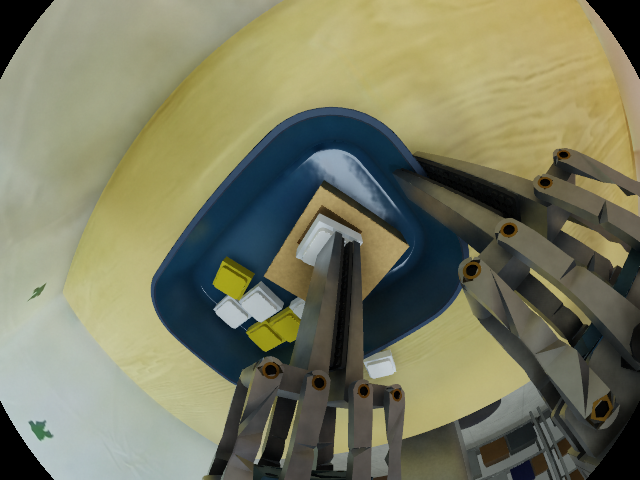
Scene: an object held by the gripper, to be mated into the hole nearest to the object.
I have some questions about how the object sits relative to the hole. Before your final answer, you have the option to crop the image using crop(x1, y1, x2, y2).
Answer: crop(250, 170, 370, 290)
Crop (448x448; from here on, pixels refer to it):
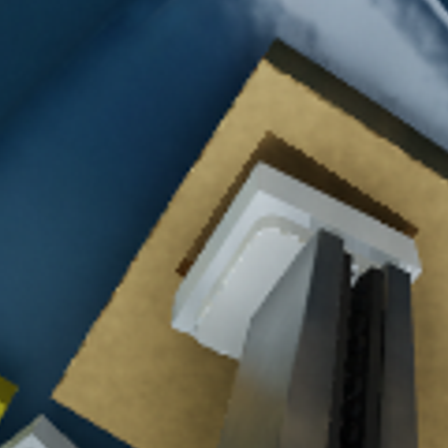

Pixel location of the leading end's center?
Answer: (292, 267)

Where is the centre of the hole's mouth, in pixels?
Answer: (295, 251)

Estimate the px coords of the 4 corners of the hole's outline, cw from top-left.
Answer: (268, 130), (419, 229), (319, 361), (174, 272)

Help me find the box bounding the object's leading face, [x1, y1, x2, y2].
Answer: [174, 160, 415, 358]

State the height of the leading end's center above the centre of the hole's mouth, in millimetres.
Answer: 8 mm

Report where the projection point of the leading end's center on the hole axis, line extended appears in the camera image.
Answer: (292, 266)

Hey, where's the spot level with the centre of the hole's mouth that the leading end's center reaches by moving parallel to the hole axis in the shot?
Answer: (295, 251)

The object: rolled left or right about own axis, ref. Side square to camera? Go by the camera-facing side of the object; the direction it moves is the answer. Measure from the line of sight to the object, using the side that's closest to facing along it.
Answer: Right

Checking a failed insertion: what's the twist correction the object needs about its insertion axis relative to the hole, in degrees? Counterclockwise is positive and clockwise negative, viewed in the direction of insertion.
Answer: -2°

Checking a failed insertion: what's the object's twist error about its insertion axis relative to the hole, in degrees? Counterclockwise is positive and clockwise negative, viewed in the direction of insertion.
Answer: 2°

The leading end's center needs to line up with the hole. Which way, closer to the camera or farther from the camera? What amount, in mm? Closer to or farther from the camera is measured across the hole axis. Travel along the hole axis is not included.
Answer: 0 mm

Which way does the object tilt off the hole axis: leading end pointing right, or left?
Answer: Left

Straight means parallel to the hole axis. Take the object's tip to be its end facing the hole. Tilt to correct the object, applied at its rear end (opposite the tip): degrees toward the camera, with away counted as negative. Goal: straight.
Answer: 12°

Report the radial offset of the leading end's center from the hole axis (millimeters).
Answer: 0 mm
